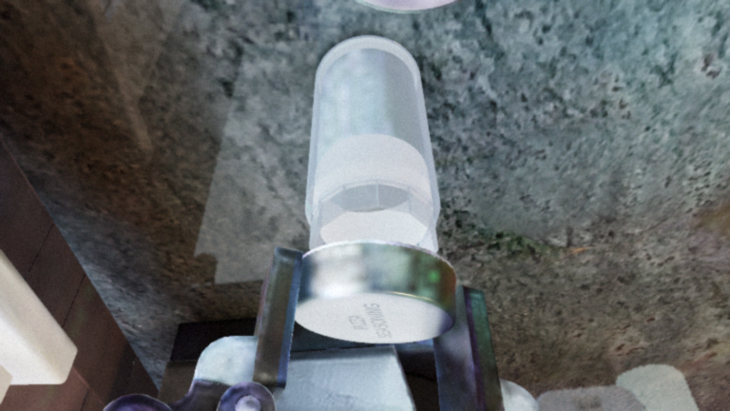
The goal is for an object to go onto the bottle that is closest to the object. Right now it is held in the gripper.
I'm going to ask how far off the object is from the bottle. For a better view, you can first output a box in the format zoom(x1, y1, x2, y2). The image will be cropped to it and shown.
zoom(280, 150, 510, 380)
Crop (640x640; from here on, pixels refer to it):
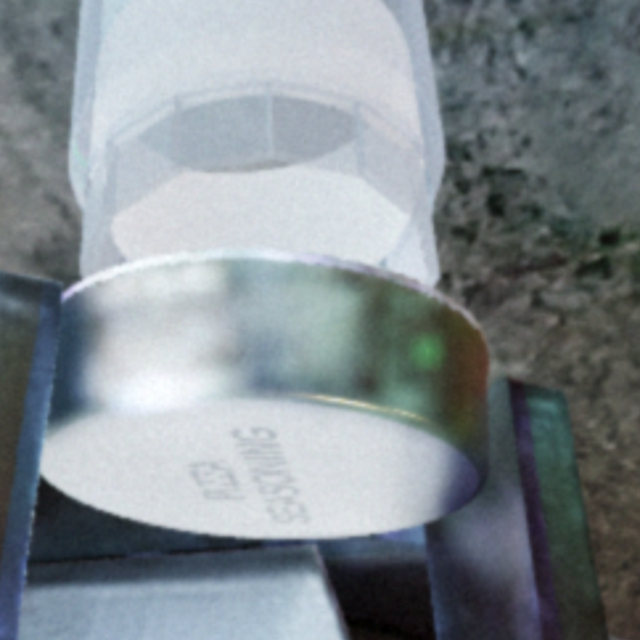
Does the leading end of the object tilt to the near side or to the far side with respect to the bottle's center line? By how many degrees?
12.9° to the near side
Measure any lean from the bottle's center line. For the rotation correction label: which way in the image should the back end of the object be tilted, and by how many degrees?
Right, 4.6°
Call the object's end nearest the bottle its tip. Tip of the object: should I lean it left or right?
Left.
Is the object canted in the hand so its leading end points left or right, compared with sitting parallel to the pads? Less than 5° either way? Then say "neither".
neither
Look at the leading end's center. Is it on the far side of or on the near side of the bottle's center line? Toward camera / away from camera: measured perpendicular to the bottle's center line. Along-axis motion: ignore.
Near side
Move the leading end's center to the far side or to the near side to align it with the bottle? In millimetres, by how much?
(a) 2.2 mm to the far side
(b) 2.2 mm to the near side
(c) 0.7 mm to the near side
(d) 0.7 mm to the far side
a
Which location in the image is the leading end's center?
[264, 344]
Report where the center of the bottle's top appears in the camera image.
[261, 273]
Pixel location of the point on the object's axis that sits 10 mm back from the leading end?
[259, 439]
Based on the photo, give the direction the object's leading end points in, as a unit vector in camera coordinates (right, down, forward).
[0.06, -0.87, 0.50]
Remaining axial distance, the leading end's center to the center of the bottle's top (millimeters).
10.9 mm
